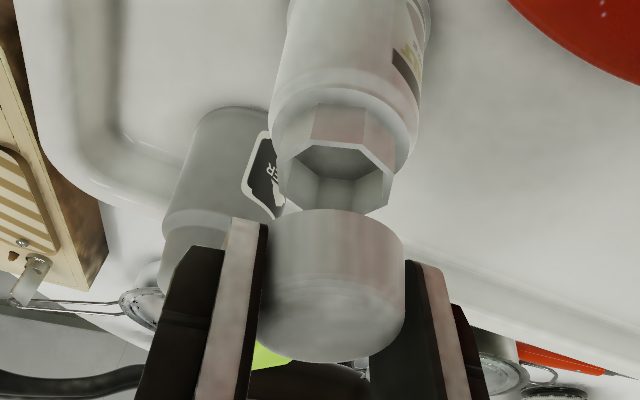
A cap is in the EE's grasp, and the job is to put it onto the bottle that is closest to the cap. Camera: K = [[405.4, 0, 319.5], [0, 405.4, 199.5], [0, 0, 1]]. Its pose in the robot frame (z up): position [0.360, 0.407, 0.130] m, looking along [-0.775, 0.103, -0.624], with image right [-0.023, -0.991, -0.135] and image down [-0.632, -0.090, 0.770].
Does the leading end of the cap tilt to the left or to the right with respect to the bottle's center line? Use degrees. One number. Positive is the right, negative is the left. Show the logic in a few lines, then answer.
Leading end at [324, 262]
10 mm back along its center line: [324, 306]
If it were straight, that would be at [317, 308]
The difference has a component of 6.3 px to the right
At about 5.35 px/mm, that's 6.3 / 5.35 = 1.2 mm
Its rear end leans asin(1.2 / 10) = 7° that way, so its leading end points to the left
=> -7

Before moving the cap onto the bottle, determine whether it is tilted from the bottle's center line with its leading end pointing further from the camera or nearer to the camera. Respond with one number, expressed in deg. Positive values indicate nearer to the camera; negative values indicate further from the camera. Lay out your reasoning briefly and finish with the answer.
If it were straight, the cap would be seen about 60° from end-on
It's seen about 55° from end-on
Its rear end leans 60 - 55 = 5° nearer to the camera, so its leading end points further from the camera
=> -5

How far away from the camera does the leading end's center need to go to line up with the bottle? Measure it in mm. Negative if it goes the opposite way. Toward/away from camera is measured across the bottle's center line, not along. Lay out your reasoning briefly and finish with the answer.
Leading end at [324, 262], bottle at [333, 183]
Gap along the axis ≈ 15.8 mm
Pushed straight on, it lands at [333, 201]
Its miss has a component of 17.9 px further from the camera
Scale that way ≈ 2.89 px/mm
Offset = 17.9 / 2.89 = 6.2 mm
=> -6.2

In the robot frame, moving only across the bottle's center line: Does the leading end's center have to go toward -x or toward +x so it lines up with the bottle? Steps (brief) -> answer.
Move to the right ≈ -0.6 mm, along [-0.09, -1.00, 0.00]
Move further from the camera ≈ -6.2 mm, along [-1.00, 0.09, 0.00]
x: -0.6 × -0.09 + -6.2 × -1.0 = 6.3 mm
=> +x

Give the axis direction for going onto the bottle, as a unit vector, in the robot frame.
[0.00, 0.00, -1.00]

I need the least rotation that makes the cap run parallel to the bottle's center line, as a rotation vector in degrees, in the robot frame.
[-7, -4, 0]

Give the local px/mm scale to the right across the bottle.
4.6

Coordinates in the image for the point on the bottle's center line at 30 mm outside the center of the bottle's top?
[313, 315]
